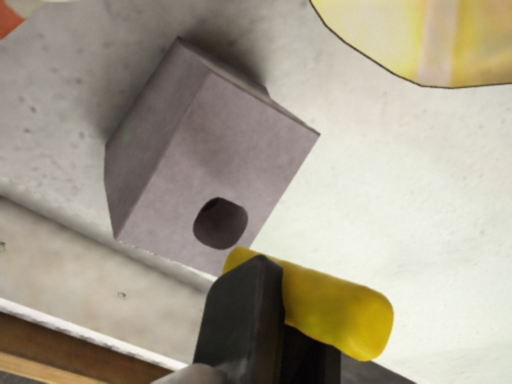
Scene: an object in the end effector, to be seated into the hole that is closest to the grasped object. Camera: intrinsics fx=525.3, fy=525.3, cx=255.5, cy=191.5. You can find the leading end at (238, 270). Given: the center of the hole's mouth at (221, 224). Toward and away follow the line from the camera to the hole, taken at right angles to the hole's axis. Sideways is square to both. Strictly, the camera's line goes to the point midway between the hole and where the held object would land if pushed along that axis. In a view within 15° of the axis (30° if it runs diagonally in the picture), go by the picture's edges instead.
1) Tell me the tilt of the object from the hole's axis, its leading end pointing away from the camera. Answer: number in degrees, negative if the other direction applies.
12
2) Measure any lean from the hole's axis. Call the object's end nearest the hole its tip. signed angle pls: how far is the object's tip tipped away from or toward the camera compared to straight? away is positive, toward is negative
+12°
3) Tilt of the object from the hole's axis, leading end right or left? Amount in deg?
18° left
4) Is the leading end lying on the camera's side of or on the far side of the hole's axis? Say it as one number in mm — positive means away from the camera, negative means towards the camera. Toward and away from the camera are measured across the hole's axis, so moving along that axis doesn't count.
1.6
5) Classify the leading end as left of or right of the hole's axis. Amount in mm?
2.1 mm left
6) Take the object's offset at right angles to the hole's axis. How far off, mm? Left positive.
2.1 mm
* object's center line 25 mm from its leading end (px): (289, 292)
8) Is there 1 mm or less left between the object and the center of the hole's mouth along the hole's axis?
no
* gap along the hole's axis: 22.4 mm
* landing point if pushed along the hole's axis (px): (217, 231)
